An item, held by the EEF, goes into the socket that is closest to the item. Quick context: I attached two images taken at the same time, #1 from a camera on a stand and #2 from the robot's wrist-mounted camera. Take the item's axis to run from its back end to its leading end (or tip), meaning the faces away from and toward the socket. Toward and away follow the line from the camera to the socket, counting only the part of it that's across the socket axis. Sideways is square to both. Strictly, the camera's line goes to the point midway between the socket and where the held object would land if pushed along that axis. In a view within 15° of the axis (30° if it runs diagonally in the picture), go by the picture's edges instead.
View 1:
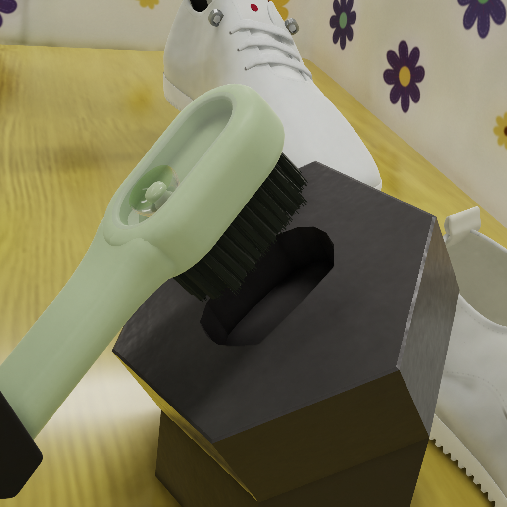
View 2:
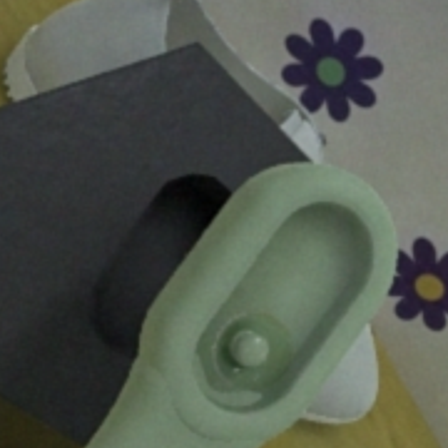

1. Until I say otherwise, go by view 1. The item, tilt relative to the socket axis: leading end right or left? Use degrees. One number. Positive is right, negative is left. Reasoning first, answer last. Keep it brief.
Leading end at (250, 236)
30 mm back along its center line: (195, 180)
If it were straight, that would be at (215, 172)
The difference has a component of 21.6 px left
At about 3.21 px/mm, that's 21.6 / 3.21 = 6.7 mm
Its back end leans asin(6.7 / 30) = 13° that way, so its leading end points right
=> 13
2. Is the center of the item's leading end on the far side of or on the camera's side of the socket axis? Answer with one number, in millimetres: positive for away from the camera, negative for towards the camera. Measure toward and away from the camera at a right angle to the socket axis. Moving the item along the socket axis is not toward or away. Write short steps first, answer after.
View 1: leading end at (250, 236), socket at (269, 284)
View 2: leading end at (232, 281), socket at (172, 267)
Let g be the gap along the axis, d the offset away from view 1's camera, and s the offset to the right in view 1
s ≈ 2.6 mm
In view 1 it looks 17.1 mm out along the axis: 0.71 g + 0.71 d = 17.1
In view 2 it looks 15.9 mm out along the axis: 0.43 g - 0.61 d + 0.66 s = 15.9
Solving: g = 27.8 mm, d = -3.7 mm
=> -3.7
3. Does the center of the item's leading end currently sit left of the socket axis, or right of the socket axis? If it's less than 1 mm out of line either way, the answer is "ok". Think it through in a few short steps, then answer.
Leading end at (250, 236), socket at (269, 284)
Gap along the axis ≈ 27.7 mm
Pushed straight in, it lands at (278, 287)
Its miss has a component of 7.2 px right
Scale that way ≈ 2.8 px/mm
Offset = 7.2 / 2.8 = 2.6 mm
=> right
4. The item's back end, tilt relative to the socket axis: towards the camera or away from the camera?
away
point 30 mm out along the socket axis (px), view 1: (237, 229)
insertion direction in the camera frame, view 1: [0.36, 0.64, 0.68]
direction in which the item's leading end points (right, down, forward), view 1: [0.58, 0.56, 0.59]
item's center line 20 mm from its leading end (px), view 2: (255, 294)
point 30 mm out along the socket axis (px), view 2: (223, 276)
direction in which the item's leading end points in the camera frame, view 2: [-0.35, -0.20, 0.92]
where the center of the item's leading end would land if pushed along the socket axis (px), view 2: (184, 272)
